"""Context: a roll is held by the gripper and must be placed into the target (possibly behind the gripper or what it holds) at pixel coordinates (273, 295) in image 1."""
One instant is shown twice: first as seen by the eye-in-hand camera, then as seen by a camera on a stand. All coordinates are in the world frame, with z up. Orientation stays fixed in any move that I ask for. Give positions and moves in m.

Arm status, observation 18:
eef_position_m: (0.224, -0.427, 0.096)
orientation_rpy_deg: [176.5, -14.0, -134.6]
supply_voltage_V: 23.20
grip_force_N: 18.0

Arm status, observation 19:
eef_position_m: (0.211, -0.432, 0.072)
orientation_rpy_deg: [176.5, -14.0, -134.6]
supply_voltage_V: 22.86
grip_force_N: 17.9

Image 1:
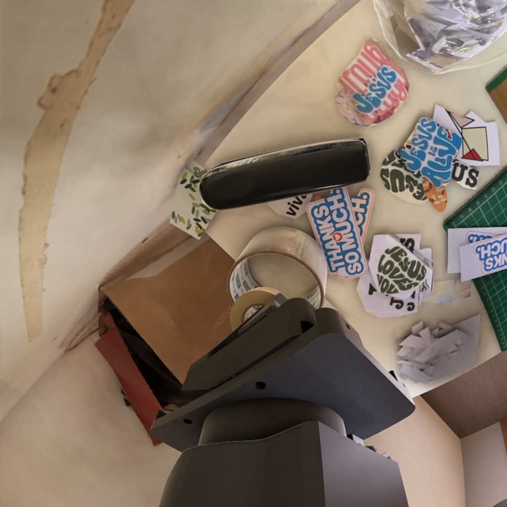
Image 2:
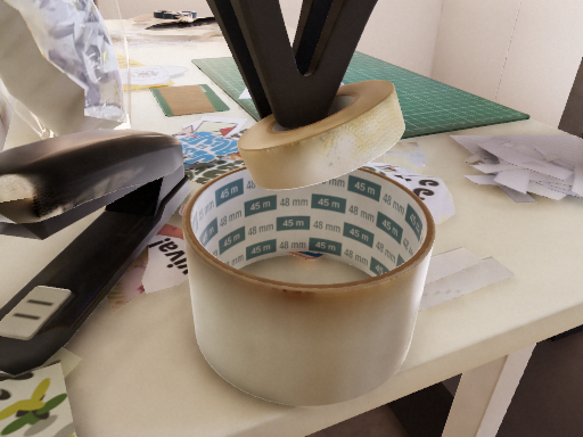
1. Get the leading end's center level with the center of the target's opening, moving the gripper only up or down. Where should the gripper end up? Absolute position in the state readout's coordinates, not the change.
(0.211, -0.432, 0.050)
